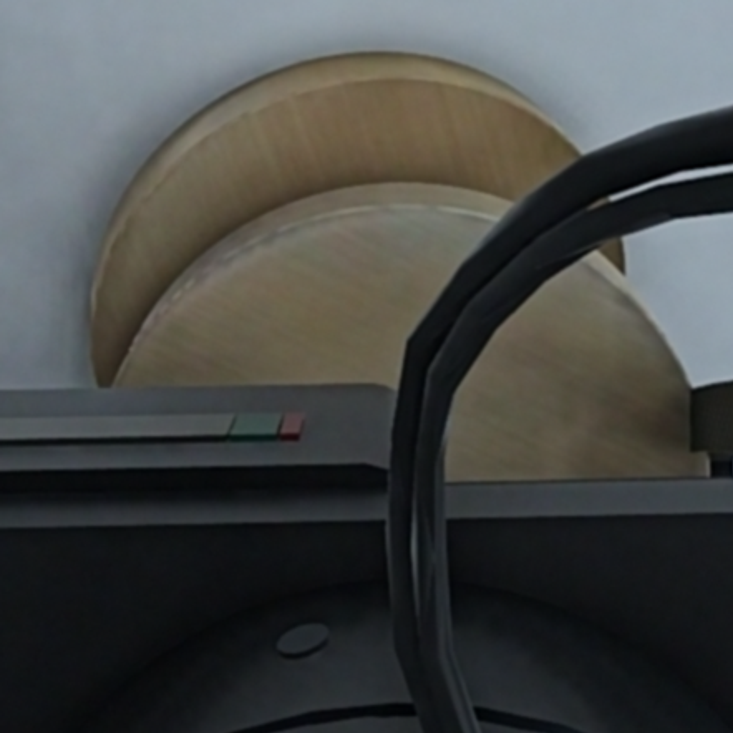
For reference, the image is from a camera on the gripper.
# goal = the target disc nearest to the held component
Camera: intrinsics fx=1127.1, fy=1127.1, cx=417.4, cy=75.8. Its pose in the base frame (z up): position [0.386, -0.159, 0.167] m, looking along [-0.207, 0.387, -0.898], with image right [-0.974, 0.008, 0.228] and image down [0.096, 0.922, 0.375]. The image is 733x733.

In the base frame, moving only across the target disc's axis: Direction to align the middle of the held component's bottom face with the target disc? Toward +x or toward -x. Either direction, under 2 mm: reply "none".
none

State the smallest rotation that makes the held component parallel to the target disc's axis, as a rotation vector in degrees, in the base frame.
[-11, -12, 0]

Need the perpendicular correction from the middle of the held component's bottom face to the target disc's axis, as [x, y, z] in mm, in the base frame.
[0.5, -11.8, 0.0]

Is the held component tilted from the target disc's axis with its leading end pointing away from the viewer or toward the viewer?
away

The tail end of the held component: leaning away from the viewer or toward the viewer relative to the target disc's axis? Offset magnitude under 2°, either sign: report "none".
toward

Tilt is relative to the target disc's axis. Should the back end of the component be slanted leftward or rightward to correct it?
It should be slanted rightward.

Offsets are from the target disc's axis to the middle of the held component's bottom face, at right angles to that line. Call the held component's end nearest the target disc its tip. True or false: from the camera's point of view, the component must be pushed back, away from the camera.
False

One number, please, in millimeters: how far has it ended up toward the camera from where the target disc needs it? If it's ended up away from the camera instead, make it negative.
-11.6 mm
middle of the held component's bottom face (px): (401, 461)
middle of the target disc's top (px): (373, 329)
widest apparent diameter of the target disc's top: 551 px
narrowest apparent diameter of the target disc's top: 448 px
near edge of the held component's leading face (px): (325, 191)
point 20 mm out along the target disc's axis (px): (398, 405)
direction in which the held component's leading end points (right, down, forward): [-0.02, -0.20, 0.98]
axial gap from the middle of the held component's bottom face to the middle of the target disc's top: 18.8 mm
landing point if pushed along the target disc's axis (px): (377, 386)
